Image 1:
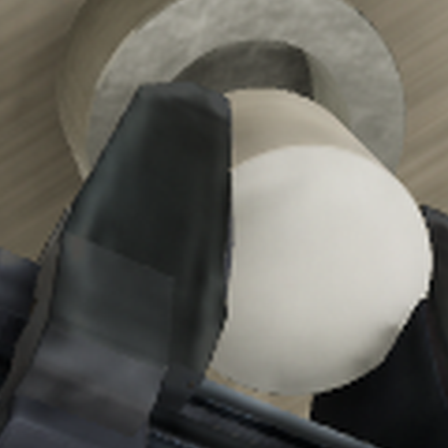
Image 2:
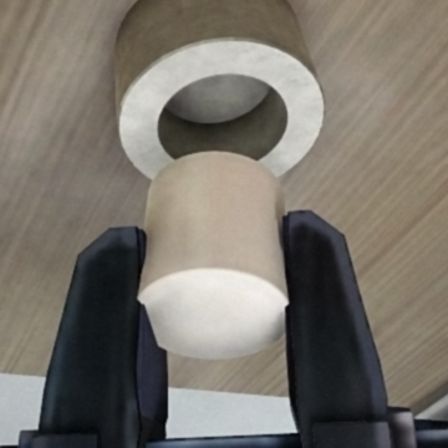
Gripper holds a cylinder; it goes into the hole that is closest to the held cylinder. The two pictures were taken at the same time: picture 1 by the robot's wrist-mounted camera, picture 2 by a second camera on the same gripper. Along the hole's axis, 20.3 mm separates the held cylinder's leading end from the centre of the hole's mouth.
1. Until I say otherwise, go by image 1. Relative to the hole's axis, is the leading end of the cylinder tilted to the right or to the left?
right
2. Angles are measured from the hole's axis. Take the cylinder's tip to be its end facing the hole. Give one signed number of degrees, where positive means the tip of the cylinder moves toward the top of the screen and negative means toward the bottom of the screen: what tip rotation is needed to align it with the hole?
7
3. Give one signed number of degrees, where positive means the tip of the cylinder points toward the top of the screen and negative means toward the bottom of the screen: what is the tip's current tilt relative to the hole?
-7
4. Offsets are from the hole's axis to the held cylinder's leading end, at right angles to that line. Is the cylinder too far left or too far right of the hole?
left
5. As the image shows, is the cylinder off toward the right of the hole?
No
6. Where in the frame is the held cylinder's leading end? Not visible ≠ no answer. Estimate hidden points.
(255, 197)
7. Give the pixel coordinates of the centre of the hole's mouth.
(249, 141)
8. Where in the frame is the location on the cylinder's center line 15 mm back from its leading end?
(277, 233)
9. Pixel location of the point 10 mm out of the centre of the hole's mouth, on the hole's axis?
(269, 166)
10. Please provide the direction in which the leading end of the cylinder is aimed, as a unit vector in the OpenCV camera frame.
[-0.13, -0.30, 0.94]
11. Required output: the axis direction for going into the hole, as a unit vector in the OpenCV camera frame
[-0.22, -0.40, 0.89]
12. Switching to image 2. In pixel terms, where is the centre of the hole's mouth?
(223, 126)
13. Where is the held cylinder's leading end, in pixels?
(216, 200)
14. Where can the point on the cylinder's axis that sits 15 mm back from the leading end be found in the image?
(214, 255)
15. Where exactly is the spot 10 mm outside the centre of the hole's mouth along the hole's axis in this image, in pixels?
(229, 156)
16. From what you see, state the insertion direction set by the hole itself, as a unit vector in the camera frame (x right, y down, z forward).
[-0.15, -0.73, 0.67]
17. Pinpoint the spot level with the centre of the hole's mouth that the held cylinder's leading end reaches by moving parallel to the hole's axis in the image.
(205, 135)
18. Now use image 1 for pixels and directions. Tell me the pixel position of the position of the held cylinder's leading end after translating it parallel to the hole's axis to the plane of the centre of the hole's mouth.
(217, 143)
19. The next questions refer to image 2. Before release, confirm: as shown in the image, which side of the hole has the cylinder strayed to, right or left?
Left
